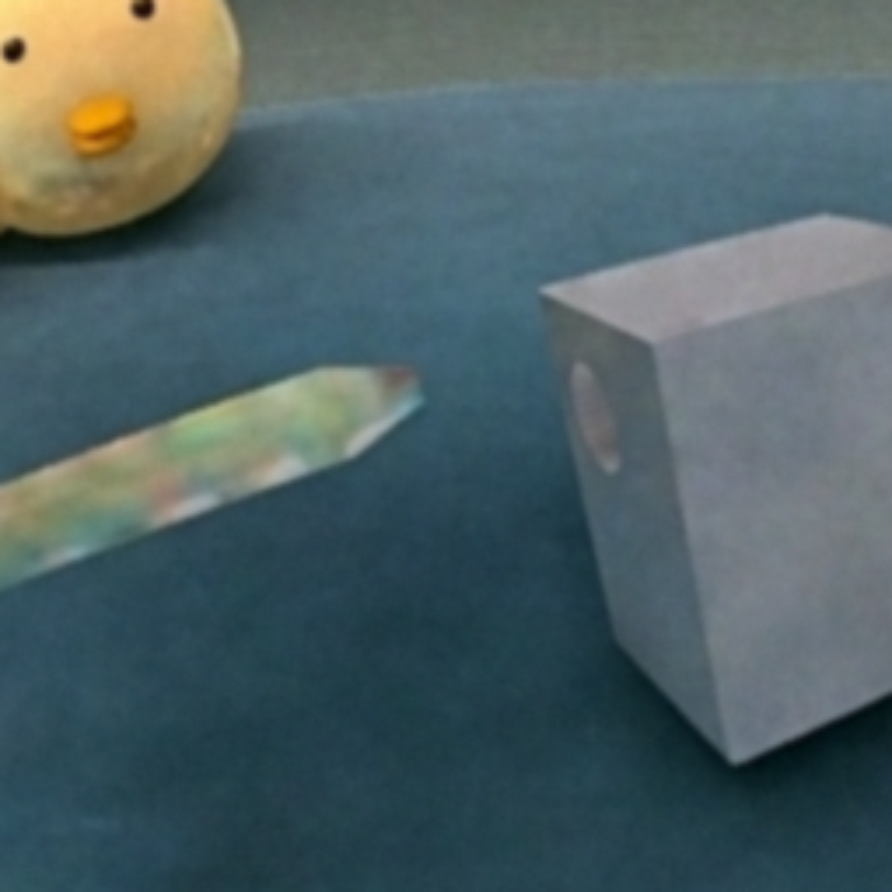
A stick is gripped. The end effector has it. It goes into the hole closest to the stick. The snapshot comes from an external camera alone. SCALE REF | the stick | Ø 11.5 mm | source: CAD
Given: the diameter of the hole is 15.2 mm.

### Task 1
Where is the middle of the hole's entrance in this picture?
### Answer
(594, 417)

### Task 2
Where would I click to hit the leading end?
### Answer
(420, 384)

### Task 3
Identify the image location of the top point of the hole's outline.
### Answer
(577, 362)

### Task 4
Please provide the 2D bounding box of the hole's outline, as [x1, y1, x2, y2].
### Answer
[572, 362, 619, 472]

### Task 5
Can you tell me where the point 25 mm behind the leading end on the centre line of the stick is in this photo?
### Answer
(229, 451)

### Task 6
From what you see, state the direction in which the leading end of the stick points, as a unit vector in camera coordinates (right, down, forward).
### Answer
[0.87, -0.33, 0.36]

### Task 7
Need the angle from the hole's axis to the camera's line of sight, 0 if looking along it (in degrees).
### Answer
73

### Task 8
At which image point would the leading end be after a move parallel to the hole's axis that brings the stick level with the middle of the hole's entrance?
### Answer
(576, 337)

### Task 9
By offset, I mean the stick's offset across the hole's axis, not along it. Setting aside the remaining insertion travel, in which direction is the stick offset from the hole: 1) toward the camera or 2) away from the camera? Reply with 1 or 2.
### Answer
1

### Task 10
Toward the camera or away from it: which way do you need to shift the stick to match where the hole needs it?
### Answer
Away

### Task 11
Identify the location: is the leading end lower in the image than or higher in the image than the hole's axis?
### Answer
Higher

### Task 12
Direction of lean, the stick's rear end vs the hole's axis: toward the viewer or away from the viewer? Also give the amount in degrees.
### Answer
1° away

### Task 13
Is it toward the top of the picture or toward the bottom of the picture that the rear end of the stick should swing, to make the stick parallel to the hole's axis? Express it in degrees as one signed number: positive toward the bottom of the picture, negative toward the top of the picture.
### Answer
-1
